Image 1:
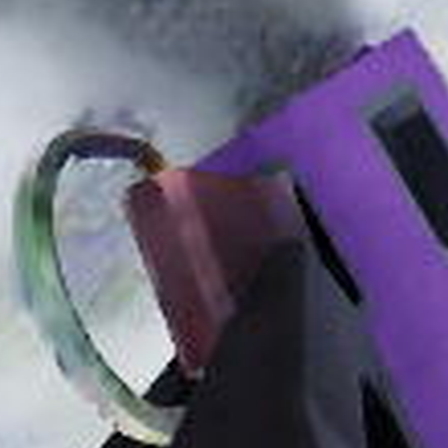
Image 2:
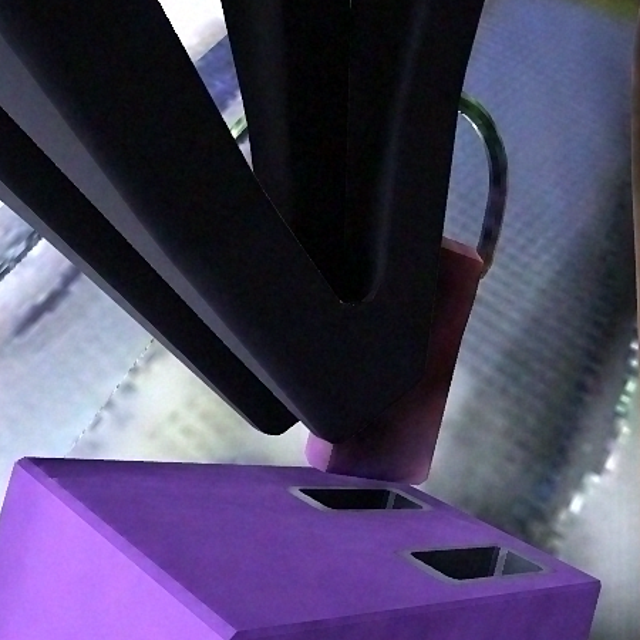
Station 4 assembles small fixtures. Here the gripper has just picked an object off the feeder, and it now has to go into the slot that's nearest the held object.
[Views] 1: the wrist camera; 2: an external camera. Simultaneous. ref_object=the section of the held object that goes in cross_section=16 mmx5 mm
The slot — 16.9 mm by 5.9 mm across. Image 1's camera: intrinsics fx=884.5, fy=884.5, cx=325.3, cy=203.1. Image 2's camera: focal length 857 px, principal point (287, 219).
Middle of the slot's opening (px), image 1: (304, 246)
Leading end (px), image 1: (296, 252)
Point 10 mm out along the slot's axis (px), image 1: (279, 252)
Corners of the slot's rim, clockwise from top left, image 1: (245, 195), (288, 167), (365, 300), (320, 326)
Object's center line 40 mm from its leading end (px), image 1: (97, 286)
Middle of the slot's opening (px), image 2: (363, 498)
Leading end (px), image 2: (365, 474)
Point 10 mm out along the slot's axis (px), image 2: (385, 414)
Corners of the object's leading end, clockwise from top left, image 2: (298, 460), (400, 475), (428, 488), (325, 474)
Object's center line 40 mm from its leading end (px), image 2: (448, 143)
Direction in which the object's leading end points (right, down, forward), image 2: [-0.26, 0.96, -0.10]
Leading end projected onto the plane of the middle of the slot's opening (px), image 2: (359, 497)
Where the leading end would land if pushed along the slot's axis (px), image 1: (303, 251)

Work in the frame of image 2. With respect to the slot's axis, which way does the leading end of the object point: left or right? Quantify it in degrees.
Right, 1°

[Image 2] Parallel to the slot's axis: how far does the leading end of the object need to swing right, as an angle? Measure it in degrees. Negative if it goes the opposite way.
-1

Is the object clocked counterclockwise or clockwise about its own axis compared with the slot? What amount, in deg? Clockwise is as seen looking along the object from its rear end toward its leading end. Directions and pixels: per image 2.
Clockwise, 8°

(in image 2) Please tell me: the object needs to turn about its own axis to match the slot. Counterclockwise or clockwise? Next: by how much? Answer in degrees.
Counterclockwise, 8°

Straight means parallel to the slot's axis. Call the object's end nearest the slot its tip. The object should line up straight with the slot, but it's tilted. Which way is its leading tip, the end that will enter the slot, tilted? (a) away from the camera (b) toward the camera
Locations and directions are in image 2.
b

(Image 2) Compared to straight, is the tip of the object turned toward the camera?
Yes
